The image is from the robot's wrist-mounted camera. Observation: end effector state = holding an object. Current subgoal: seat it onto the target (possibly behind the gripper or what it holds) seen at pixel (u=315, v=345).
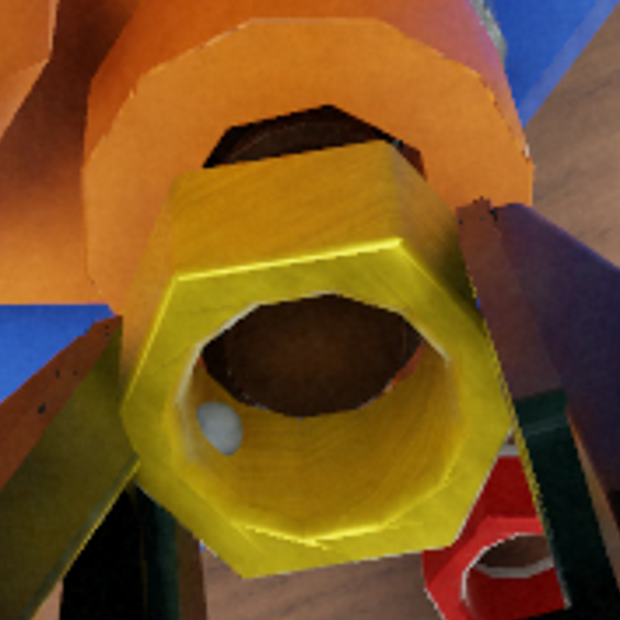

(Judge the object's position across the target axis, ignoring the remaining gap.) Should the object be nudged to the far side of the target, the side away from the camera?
Yes
